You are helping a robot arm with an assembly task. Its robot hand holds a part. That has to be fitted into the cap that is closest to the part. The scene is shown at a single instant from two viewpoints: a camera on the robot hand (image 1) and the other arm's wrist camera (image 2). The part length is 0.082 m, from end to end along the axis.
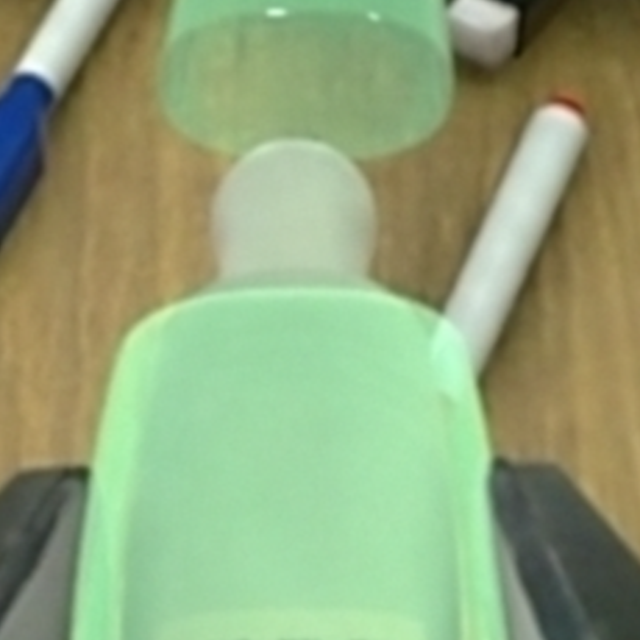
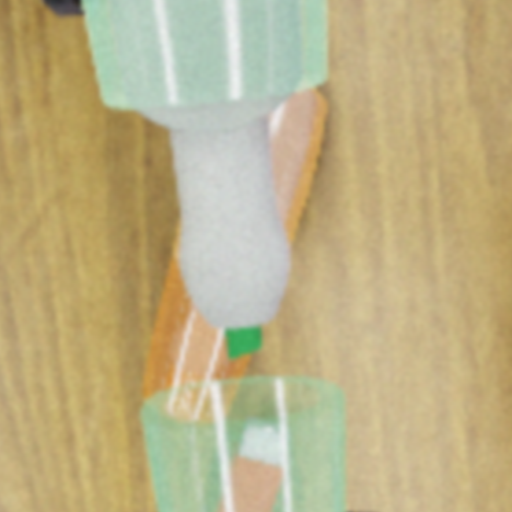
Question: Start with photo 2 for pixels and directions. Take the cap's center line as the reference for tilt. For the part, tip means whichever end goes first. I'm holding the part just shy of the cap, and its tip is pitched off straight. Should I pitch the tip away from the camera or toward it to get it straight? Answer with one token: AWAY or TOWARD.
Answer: TOWARD

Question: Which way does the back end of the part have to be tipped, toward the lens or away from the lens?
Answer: Away from the lens

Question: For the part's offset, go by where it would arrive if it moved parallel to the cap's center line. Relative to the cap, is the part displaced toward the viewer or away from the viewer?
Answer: Away from the viewer

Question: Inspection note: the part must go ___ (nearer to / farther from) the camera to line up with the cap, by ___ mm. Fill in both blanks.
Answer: Nearer to, 2.0 mm

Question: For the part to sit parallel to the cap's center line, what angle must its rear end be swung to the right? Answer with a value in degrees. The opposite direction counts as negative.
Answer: 2

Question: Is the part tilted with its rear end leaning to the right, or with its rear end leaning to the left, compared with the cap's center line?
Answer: left
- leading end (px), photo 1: [294, 140]
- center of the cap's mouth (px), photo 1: [304, 89]
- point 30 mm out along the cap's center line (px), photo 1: [292, 302]
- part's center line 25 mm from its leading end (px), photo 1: [293, 306]
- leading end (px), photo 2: [245, 357]
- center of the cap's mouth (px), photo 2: [242, 401]
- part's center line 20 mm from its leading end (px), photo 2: [227, 202]
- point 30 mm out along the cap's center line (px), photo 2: [223, 159]
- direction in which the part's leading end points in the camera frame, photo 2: [0.07, 0.88, 0.47]
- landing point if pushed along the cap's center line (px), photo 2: [248, 393]
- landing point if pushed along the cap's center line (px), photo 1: [296, 109]
